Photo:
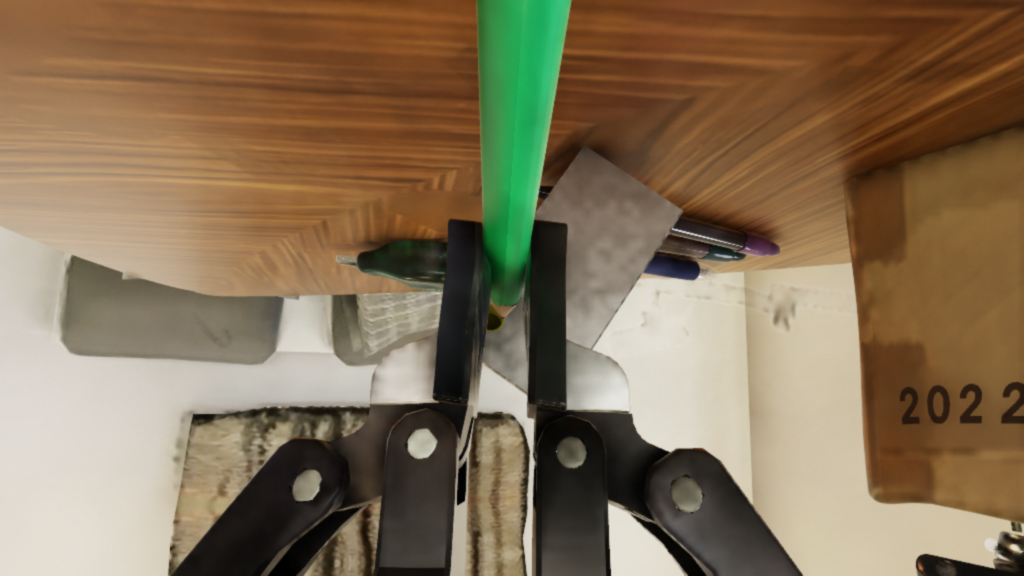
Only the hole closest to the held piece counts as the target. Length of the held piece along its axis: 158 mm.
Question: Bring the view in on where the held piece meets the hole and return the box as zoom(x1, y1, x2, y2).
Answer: zoom(440, 270, 540, 370)
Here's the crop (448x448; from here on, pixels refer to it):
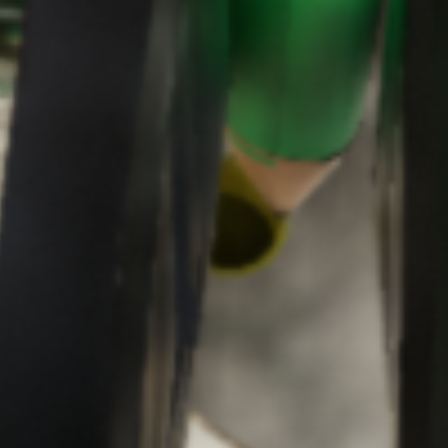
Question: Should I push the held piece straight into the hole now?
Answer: No. Tilt the held piece's tail end 9 degrees down in the image, pivoting on its leading end. Move the held piece 4 mm left. Then guide it straight in.
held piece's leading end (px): (280, 216)
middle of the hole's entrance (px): (224, 214)
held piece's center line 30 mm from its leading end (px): (292, 56)
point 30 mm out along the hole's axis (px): (224, 146)
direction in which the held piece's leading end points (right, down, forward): [-0.04, 0.34, 0.94]
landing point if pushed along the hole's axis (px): (279, 220)
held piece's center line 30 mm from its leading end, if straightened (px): (294, 147)
